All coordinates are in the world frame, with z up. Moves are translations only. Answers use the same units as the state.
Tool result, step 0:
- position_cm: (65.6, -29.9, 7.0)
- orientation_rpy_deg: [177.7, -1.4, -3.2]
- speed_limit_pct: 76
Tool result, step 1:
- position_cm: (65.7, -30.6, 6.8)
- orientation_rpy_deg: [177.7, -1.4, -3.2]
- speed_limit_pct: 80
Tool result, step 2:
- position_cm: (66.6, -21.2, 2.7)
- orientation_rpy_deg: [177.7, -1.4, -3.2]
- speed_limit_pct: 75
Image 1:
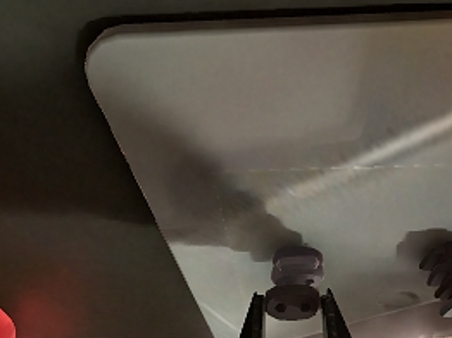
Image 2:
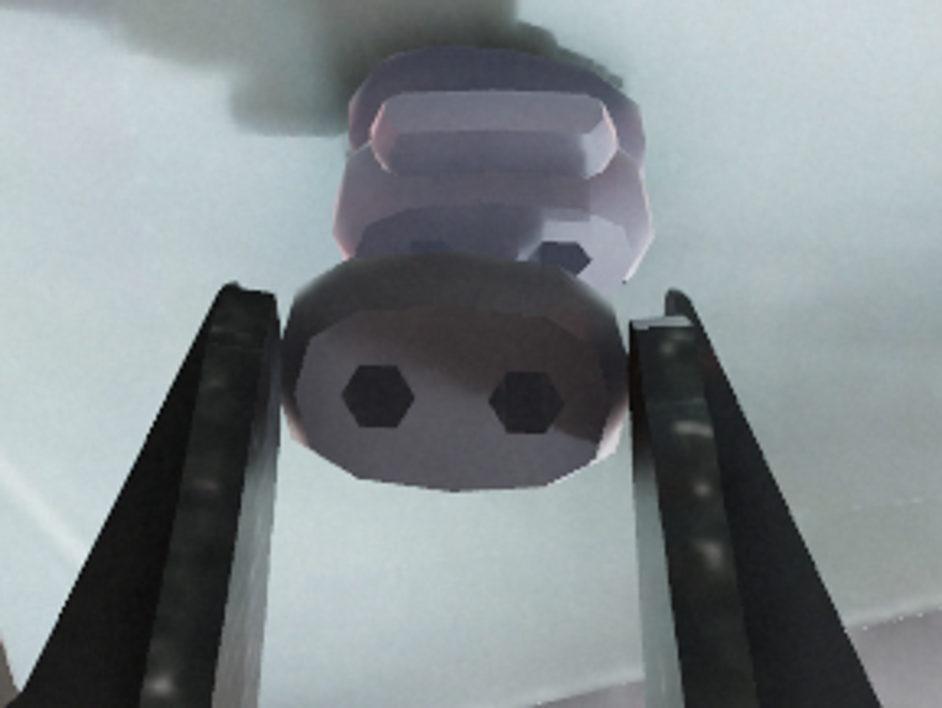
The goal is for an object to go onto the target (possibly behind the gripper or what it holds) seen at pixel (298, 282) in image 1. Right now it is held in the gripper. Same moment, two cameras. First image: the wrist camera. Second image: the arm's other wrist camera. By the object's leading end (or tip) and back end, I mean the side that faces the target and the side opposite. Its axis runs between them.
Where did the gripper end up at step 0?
(65.6, -29.9, 7.0)

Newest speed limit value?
75%

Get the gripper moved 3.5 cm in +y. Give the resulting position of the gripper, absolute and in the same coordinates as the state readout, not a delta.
(66.6, -17.7, 2.7)
